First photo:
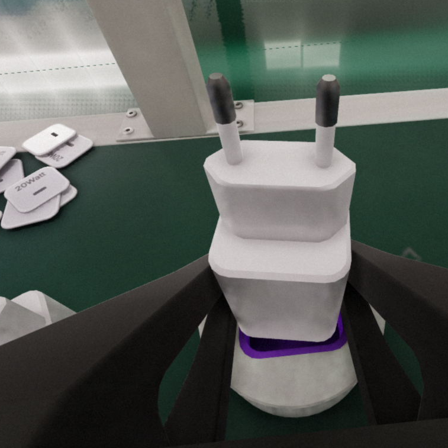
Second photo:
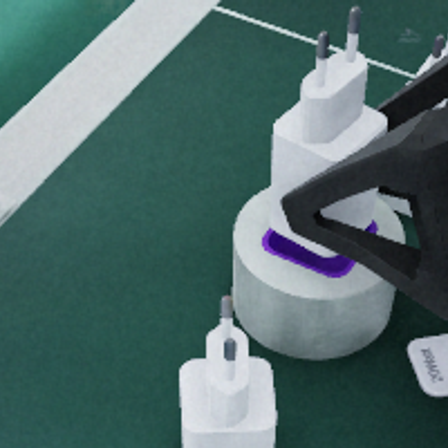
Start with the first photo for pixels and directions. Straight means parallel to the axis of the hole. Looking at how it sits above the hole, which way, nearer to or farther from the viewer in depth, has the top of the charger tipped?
Away from the viewer

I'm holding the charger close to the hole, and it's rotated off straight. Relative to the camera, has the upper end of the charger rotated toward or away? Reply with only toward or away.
away

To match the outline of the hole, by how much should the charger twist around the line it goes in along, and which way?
Anticlockwise, 10°.

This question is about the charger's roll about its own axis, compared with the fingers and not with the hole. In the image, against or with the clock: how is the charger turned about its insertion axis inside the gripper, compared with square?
with the clock
